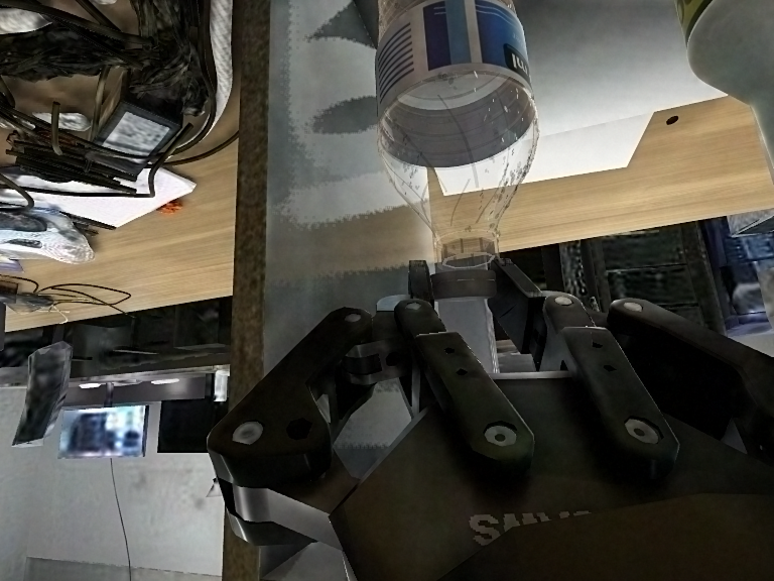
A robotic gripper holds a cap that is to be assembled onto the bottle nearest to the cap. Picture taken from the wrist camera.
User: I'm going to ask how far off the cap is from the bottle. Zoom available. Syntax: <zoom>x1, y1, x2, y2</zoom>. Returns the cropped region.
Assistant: <zoom>410, 200, 540, 330</zoom>
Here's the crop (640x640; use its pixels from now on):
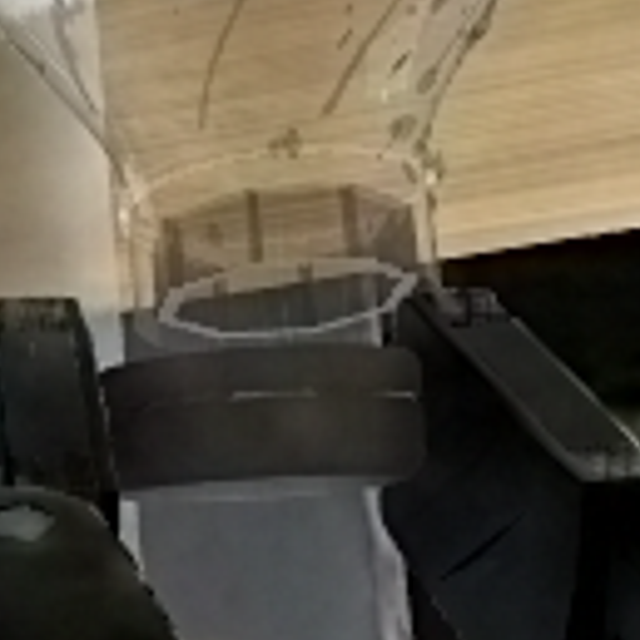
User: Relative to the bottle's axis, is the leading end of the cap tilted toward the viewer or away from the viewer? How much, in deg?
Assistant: Toward, 8°
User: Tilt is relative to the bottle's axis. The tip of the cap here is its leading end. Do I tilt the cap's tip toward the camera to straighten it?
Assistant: No.
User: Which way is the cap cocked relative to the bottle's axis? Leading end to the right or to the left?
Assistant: Right
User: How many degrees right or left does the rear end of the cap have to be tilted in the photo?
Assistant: 2° right.
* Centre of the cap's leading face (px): [248, 369]
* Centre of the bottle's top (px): [285, 299]
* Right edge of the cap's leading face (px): [419, 356]
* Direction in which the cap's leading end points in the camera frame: [-0.05, -0.99, 0.10]
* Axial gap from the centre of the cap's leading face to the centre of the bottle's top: 5.4 mm
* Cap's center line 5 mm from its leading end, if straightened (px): [254, 430]
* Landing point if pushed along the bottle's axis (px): [242, 304]
